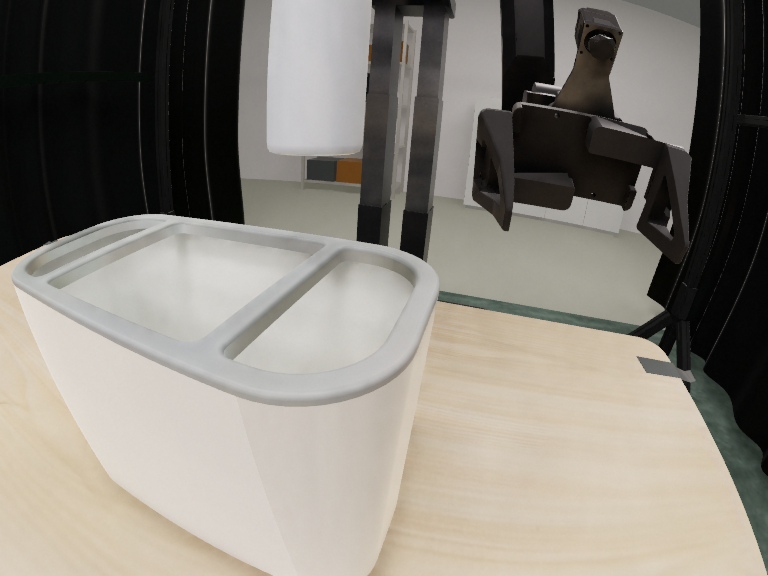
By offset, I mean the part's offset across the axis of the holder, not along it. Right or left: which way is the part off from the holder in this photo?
It's off to the left.

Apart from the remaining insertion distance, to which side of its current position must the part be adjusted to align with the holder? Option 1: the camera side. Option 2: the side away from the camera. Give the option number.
1

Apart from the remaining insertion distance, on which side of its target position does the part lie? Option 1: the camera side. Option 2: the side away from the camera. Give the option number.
2

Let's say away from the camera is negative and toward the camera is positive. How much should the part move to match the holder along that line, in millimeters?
+18 mm
